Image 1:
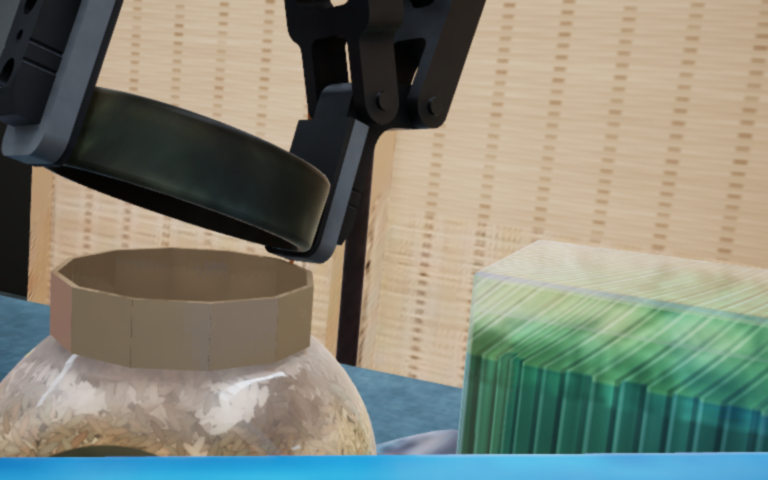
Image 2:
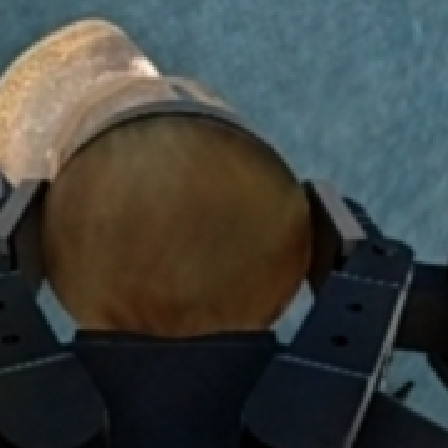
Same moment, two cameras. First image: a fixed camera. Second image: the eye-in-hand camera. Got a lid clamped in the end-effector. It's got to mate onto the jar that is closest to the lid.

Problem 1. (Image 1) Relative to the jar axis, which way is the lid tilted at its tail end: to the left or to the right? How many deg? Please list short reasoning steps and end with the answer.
Leading end at [175, 209]
10 mm back along its center line: [189, 169]
If it were straight, that would be at [177, 167]
The difference has a component of 12.2 px to the right
At about 4.39 px/mm, that's 12.2 / 4.39 = 2.8 mm
Its tail end leans asin(2.8 / 10) = 16° that way, so its leading end points to the left
So: 16° right
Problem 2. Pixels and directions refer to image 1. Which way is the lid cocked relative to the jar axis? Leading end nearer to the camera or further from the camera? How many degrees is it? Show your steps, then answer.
If it were straight, the lid would be seen about 82° from end-on
It's seen about 94° from end-on
Its tail end leans 94 - 82 = 12° further from the camera, so its leading end points nearer to the camera
So: 12° nearer
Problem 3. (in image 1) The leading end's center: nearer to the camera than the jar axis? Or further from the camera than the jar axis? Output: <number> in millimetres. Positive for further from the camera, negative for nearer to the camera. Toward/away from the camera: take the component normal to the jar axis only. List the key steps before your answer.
Image 1: leading end at [175, 209], jar at [188, 271]
Image 2: leading end at [175, 222], jar at [160, 182]
Let g be the gap along the axis, d the offset away from image 1's camera, and s the offset to the right in image 1
s ≈ -3.5 mm
In image 1 it looks 14.3 mm out along the axis: 0.98 g + 0.21 d = 14.3
In image 2 it looks 6.2 mm across the axis (down is positive): 0.98 d + 0.19 s = 6.2
Solving: g = 13.1 mm, d = 7.0 mm
So: 7.0
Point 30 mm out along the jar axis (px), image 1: [193, 140]
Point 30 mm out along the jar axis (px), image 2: [201, 212]
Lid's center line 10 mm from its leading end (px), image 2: [175, 237]
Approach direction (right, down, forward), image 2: [-0.34, -0.14, 0.93]
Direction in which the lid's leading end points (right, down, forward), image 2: [0.01, -0.21, 0.98]
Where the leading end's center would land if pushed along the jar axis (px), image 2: [159, 209]
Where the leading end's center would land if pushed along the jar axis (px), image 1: [173, 264]
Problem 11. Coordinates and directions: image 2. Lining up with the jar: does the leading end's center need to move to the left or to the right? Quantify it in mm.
0.2 mm right
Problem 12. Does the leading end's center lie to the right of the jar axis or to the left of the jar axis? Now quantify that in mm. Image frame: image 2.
0.2 mm left
